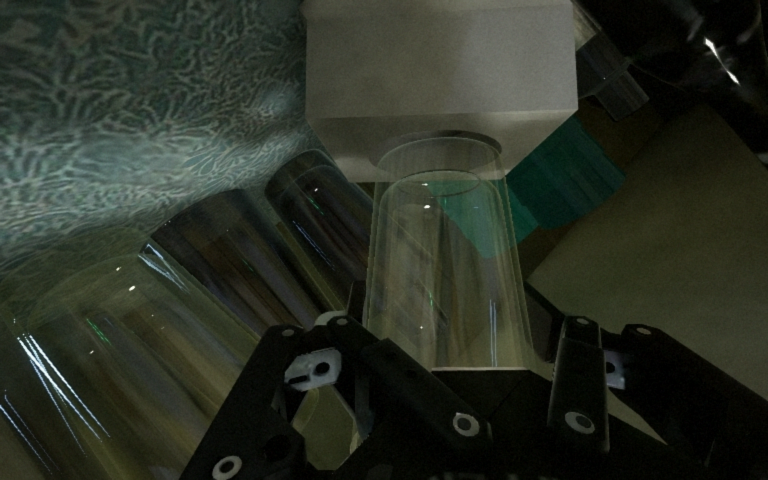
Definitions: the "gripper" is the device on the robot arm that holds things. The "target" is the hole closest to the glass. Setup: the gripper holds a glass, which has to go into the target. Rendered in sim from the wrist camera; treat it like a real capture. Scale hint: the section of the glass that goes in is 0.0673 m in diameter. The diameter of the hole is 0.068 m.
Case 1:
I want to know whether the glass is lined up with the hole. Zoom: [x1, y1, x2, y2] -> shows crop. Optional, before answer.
[250, 70, 580, 400]
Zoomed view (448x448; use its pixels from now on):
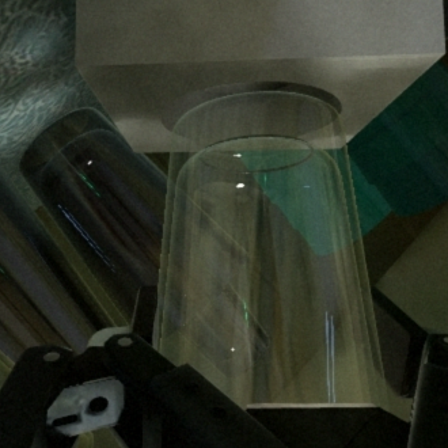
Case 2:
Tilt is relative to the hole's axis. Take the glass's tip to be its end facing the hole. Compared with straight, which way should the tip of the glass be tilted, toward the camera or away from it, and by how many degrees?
Toward the camera, 4°
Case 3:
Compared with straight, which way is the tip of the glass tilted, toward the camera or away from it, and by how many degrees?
Away from the camera, 4°
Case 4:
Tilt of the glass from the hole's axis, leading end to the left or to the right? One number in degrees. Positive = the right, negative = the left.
-1
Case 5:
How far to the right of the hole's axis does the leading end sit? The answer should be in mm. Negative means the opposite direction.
2
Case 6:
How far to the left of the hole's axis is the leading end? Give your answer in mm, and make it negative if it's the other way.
-2
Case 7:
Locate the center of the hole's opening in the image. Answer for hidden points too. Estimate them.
(248, 119)
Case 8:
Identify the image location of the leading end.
(254, 125)
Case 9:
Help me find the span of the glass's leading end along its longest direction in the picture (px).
162
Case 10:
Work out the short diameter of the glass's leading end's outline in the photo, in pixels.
62
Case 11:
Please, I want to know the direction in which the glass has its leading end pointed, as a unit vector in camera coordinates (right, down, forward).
[-0.01, -0.99, 0.15]
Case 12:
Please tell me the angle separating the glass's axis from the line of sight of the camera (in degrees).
68
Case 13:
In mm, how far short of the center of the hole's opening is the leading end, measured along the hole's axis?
3 mm
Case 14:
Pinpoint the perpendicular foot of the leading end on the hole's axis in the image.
(248, 125)
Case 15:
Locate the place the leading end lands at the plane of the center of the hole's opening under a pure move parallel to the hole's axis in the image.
(253, 118)
